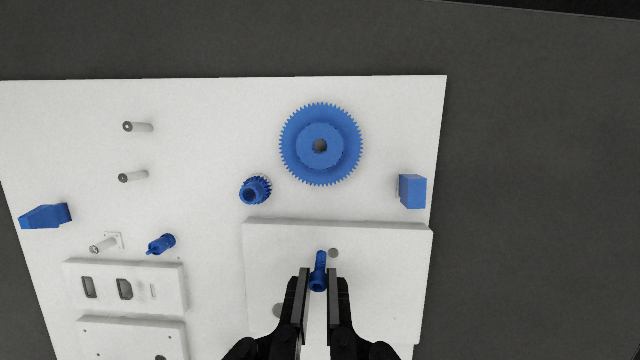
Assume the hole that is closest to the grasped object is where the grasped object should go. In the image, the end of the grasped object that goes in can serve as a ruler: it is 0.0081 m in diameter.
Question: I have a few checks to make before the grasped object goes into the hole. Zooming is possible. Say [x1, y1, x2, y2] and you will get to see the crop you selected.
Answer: [270, 220, 370, 320]
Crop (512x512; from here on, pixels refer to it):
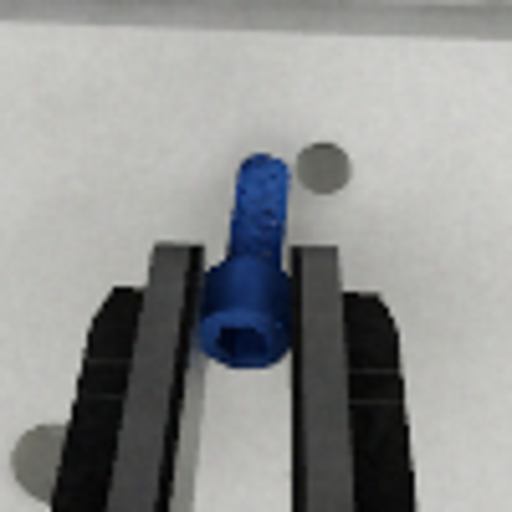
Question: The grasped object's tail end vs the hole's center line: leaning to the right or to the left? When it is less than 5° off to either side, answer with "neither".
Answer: neither
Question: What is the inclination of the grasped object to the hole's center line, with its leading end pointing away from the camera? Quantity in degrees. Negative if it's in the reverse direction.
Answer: -17
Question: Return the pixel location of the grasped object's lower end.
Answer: (264,170)
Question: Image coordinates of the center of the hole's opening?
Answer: (323,168)
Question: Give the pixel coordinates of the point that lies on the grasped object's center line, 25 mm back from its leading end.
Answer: (247,317)
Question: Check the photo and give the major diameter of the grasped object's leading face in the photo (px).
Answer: 53 px
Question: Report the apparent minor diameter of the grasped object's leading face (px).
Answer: 37 px
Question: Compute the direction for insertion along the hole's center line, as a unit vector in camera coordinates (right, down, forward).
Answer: [0.07, -0.20, 0.98]
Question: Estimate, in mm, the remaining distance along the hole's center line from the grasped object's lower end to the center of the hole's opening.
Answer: 2.1 mm
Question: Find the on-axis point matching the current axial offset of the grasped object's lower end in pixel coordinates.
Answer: (322,176)
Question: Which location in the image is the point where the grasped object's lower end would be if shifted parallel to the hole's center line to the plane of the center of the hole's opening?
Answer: (265,162)
